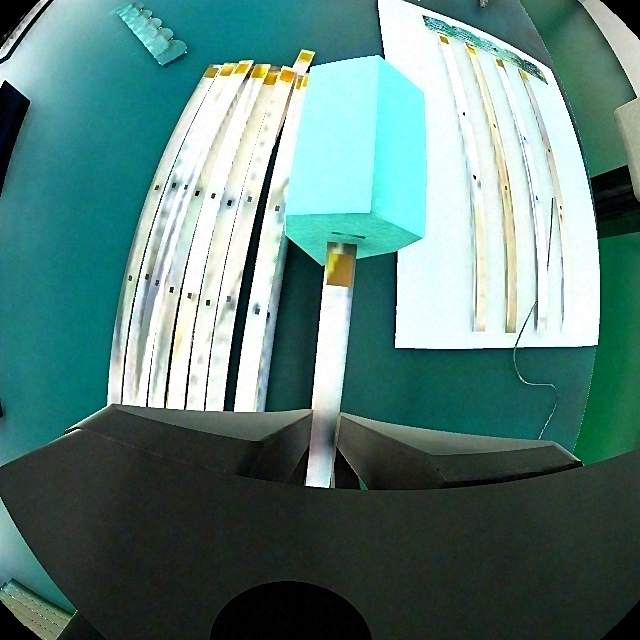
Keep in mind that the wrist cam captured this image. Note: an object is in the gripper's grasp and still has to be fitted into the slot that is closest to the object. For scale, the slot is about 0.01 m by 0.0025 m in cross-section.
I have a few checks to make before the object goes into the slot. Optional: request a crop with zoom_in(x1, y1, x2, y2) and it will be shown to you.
zoom_in(290, 230, 400, 340)
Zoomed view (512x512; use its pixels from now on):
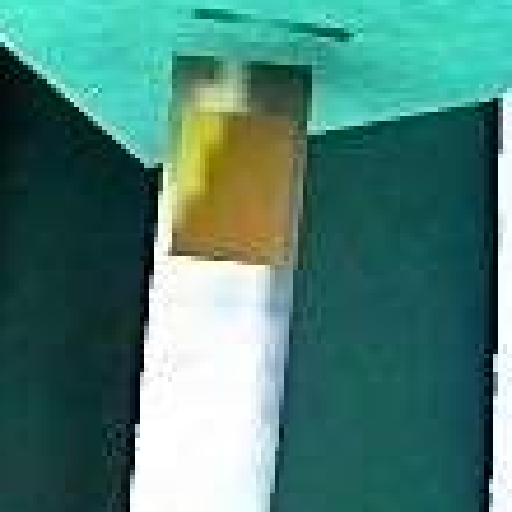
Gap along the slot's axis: 0.0011 m
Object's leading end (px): (243, 61)
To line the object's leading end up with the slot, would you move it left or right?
Right
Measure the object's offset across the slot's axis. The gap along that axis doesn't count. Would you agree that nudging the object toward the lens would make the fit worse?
No
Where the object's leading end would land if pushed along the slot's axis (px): (245, 44)
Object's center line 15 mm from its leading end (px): (221, 292)
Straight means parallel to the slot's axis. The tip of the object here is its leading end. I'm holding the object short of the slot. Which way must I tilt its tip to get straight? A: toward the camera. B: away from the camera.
B
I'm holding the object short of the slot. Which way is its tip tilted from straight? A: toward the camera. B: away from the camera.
A
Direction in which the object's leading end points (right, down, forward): [0.09, -0.99, -0.12]
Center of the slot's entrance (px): (276, 24)
